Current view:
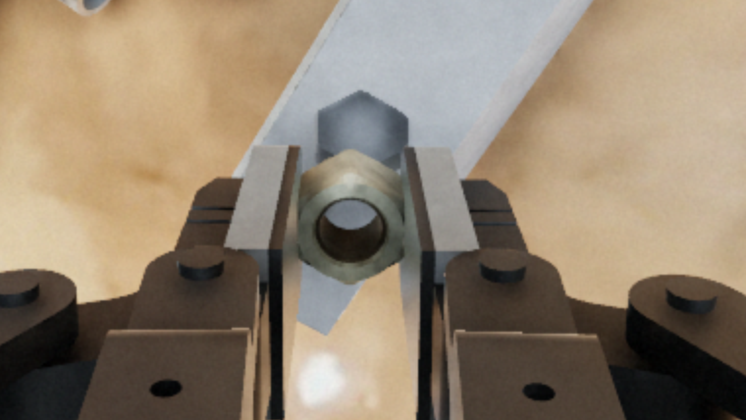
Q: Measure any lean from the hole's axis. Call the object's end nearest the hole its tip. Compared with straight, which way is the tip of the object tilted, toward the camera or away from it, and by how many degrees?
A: Away from the camera, 6°
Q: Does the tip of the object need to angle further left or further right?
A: Further right
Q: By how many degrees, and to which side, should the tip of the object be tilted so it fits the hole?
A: 3° to the right
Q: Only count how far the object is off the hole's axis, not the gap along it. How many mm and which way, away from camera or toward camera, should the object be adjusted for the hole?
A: 1.6 mm away from the camera.
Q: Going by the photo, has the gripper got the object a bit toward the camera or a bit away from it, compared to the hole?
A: A bit toward the camera, 1.6 mm.
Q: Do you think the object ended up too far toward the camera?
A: Yes
